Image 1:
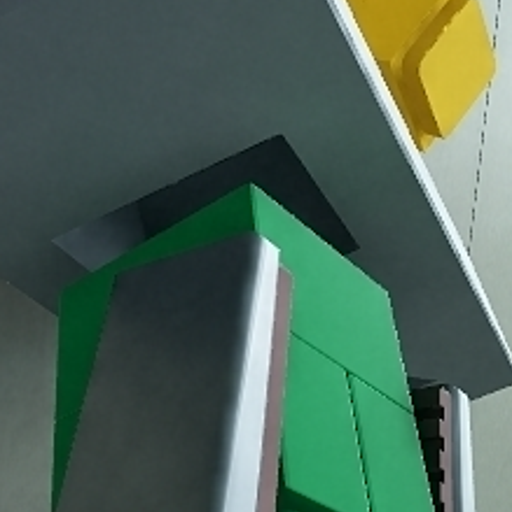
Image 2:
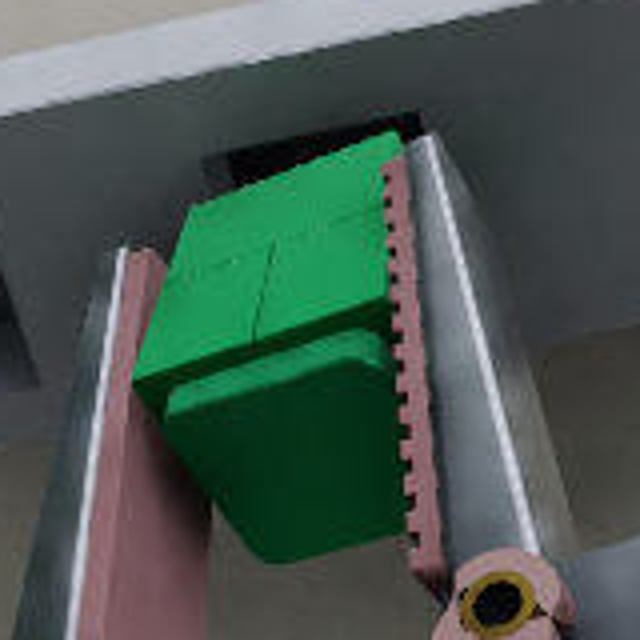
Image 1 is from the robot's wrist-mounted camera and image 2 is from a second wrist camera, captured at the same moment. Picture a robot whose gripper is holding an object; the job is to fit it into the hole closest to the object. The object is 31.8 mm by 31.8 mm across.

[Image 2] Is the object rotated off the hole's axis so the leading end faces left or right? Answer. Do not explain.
Right

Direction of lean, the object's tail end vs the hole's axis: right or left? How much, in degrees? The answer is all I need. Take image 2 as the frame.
Left, 6°
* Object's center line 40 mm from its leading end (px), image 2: (314, 451)

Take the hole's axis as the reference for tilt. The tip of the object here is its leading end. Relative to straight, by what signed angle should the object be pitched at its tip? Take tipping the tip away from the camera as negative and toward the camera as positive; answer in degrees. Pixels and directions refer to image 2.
-7°
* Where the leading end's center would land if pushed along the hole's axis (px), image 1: (215, 246)
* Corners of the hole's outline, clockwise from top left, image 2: (199, 156), (425, 109), (464, 308), (253, 351)
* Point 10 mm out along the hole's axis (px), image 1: (233, 305)
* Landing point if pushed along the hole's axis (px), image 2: (338, 237)
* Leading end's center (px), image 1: (228, 292)

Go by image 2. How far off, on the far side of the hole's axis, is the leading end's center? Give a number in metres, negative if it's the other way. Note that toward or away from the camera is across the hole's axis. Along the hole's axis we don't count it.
0.0003
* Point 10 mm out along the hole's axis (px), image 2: (338, 266)
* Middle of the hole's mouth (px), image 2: (335, 236)
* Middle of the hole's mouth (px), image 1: (216, 244)

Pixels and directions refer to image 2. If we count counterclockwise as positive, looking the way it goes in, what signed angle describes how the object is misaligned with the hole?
13°

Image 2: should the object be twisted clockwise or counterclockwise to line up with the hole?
clockwise
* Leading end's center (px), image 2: (339, 260)
